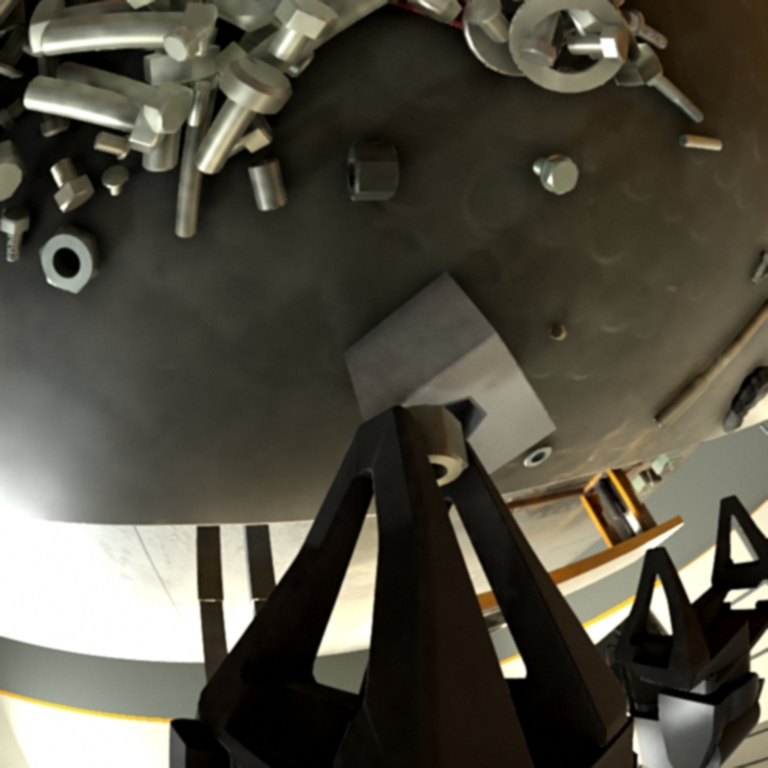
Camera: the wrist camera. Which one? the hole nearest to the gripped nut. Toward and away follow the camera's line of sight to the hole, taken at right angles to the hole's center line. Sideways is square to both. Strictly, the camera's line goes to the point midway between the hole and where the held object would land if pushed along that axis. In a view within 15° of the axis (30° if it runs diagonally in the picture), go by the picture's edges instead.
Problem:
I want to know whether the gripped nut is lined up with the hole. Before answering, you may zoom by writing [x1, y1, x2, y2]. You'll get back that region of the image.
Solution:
[260, 270, 510, 520]
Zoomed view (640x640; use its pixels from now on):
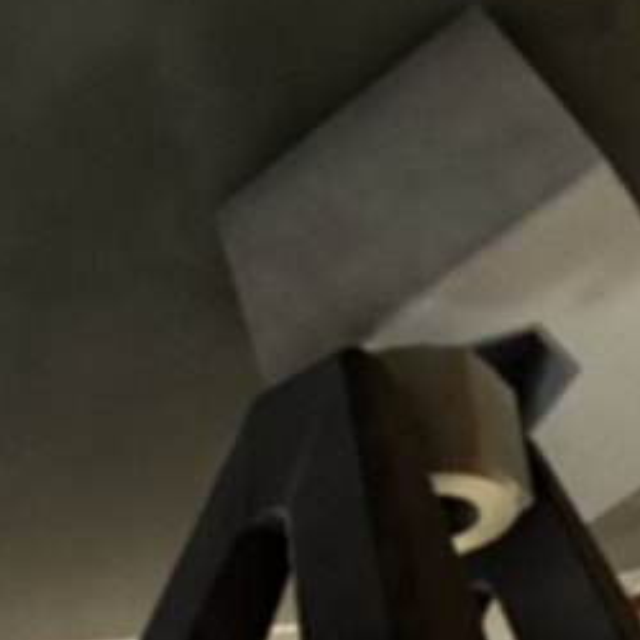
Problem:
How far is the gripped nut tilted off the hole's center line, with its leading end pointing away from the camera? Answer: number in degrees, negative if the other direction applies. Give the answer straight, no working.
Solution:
-1
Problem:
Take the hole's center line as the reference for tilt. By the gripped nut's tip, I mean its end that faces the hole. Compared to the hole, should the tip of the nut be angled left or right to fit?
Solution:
Left.
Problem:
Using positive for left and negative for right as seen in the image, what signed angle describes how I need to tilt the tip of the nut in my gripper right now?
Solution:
14°
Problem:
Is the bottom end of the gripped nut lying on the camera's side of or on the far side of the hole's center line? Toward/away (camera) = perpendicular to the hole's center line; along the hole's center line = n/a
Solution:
Camera's side
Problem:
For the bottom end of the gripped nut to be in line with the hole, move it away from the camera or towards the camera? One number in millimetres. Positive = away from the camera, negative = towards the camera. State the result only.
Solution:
16
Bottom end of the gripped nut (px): [410, 396]
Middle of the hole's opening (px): [484, 399]
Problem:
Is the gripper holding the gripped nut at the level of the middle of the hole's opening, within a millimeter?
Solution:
No
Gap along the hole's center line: 7 mm
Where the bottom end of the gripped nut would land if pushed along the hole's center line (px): [388, 345]
